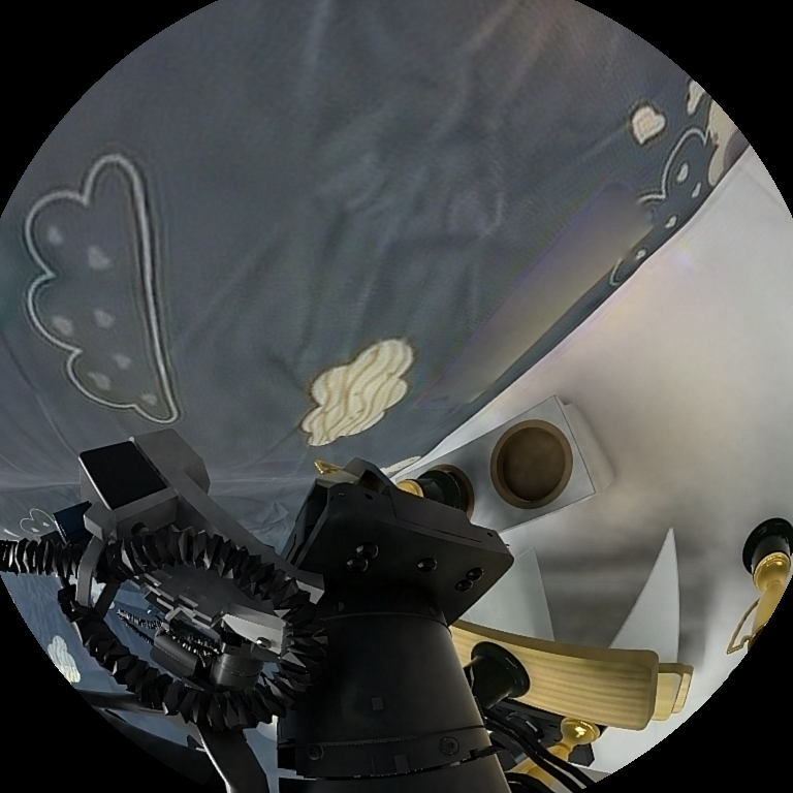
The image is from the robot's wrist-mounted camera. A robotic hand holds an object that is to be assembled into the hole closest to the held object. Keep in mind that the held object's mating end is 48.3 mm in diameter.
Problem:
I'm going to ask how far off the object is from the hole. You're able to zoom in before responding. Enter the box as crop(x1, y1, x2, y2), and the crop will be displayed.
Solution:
crop(390, 460, 500, 570)
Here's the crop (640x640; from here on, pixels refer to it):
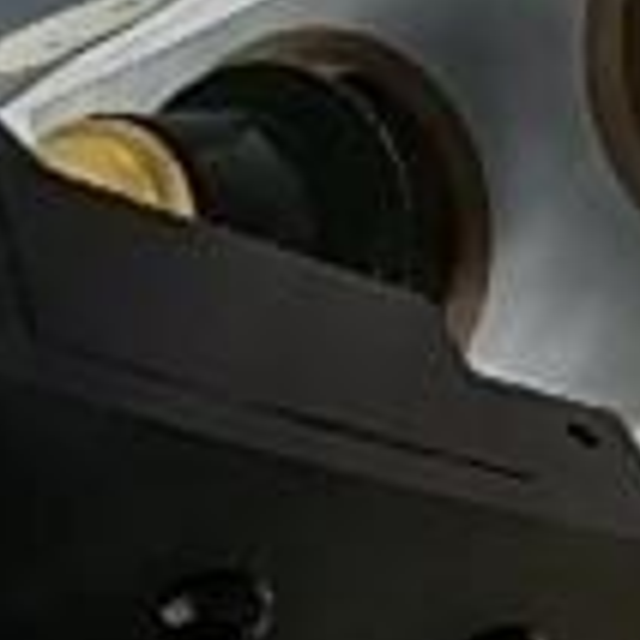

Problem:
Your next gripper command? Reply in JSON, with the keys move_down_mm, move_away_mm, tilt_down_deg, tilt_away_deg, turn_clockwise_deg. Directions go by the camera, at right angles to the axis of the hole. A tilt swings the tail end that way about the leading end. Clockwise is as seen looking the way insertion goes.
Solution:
{"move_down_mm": 0.7, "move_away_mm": 4.1, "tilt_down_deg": -2, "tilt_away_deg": 2, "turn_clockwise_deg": 0}
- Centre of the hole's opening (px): x=296, y=245
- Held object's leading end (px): x=255, y=239
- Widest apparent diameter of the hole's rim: 365 px
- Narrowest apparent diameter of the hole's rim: 301 px
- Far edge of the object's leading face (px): x=114, y=231
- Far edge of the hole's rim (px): x=154, y=238
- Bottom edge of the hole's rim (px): x=283, y=427
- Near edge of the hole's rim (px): x=457, y=251
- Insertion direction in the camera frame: [0.70, 0.29, 0.65]
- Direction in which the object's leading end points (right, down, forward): [0.68, 0.27, 0.68]
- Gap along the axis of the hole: 15 mm
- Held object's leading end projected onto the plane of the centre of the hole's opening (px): x=320, y=242
